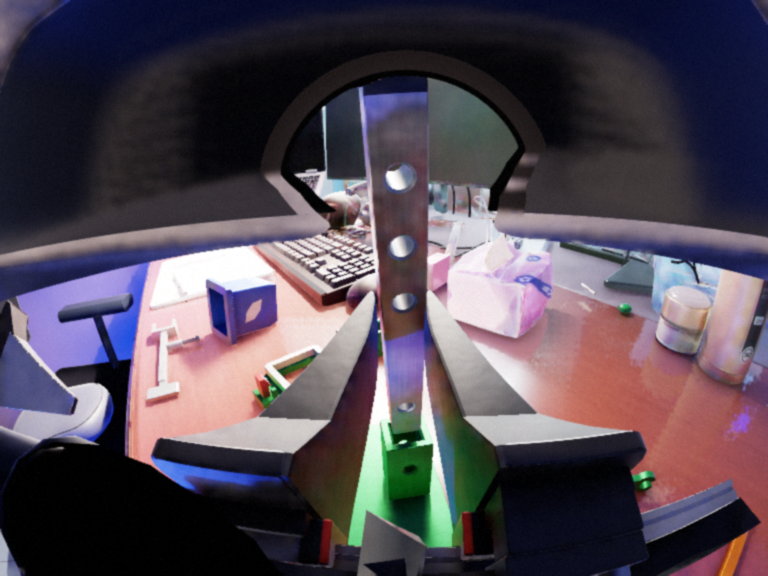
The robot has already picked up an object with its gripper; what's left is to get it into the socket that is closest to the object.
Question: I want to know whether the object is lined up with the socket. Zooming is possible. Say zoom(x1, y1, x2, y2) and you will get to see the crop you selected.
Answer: zoom(330, 330, 470, 470)
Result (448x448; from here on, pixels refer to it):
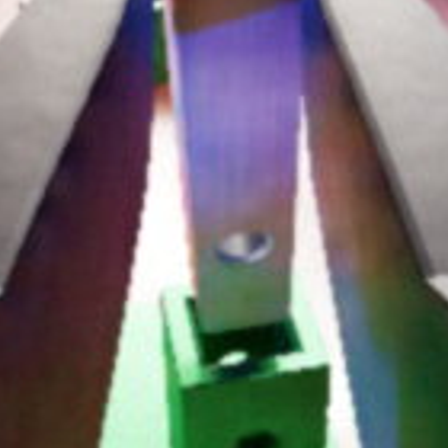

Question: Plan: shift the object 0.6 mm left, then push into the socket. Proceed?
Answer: No. That move goes the wrong way. Swing the object's top 19° away from the camera, pivoting on its bottom. Move the object 0.6 mm right. Then push it straight in.
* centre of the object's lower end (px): [238, 294]
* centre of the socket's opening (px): [242, 324]
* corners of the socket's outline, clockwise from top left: [186, 298], [278, 285], [300, 350], [202, 365]
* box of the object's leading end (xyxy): [191, 254, 286, 337]
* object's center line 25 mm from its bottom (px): [236, 213]
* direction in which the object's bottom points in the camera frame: [0.06, 0.76, 0.65]
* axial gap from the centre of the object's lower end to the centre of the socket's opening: 7.0 mm
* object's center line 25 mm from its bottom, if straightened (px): [236, 172]
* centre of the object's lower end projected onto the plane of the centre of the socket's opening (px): [238, 325]
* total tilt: 19°
